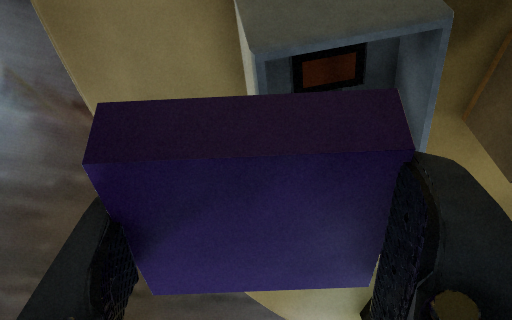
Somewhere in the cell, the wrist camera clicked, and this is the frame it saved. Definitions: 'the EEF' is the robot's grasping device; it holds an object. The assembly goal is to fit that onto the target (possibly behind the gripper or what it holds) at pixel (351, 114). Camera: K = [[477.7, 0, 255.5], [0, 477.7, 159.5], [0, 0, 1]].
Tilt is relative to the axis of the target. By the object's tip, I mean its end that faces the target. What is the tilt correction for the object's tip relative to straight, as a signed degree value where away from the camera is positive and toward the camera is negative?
+4°
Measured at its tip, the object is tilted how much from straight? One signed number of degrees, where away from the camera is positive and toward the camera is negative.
-4°
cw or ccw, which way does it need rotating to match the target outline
ccw
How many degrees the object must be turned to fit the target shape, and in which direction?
3° counterclockwise
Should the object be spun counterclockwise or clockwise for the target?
Counterclockwise
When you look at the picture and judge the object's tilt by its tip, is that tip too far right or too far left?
The tip is too far right.
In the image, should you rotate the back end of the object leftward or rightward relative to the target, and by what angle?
Rightward, 10°
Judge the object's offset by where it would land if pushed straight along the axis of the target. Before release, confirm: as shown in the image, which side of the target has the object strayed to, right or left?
Left
